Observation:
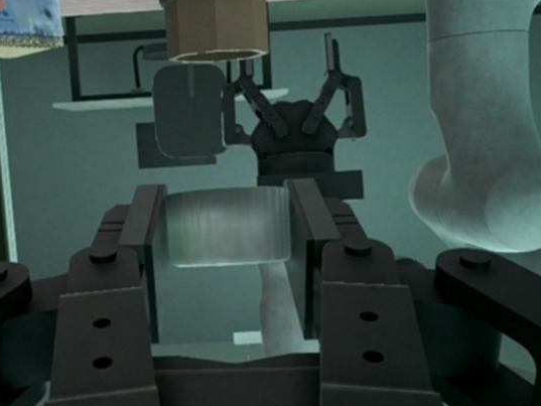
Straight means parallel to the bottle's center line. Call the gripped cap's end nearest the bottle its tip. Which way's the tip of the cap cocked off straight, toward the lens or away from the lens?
Away
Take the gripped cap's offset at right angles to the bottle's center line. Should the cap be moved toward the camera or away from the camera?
away from the camera
